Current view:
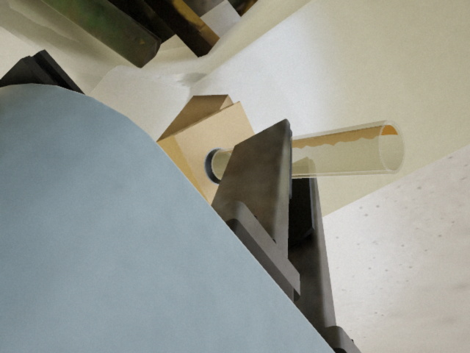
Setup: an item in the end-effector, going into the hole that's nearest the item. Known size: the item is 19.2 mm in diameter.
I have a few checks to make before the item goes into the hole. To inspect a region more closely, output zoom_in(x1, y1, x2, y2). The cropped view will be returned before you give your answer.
zoom_in(170, 80, 320, 230)
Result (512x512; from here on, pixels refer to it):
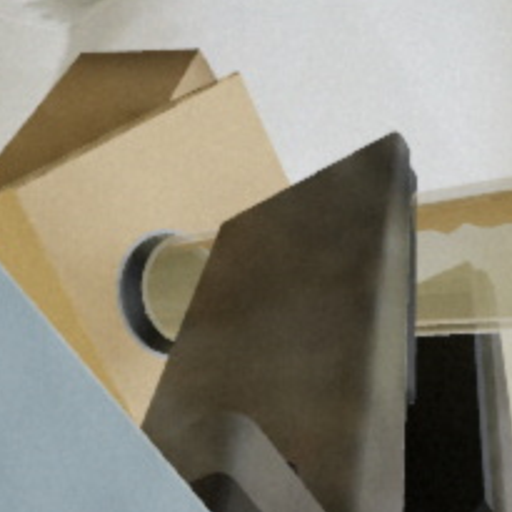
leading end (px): (187,289)
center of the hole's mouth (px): (172,294)
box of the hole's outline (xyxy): [120, 233, 221, 355]
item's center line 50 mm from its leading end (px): (399,266)
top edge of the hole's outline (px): (159,234)
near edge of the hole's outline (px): (122,305)
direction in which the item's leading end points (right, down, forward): [-0.61, 0.04, 0.79]
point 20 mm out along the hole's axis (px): (240,280)
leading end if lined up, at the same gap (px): (203,288)
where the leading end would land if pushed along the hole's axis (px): (156,295)
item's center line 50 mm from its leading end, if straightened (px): (396,243)
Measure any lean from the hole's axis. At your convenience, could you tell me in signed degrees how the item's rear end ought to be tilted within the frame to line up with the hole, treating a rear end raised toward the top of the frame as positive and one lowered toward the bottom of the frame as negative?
+4°
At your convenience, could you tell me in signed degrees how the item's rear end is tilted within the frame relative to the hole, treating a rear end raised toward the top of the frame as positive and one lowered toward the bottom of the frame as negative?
-4°
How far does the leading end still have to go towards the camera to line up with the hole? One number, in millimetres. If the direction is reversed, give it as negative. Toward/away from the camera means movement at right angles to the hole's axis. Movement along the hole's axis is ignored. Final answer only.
-3.5
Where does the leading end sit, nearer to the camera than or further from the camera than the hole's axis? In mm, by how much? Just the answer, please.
nearer, 3.5 mm
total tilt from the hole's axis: 4°
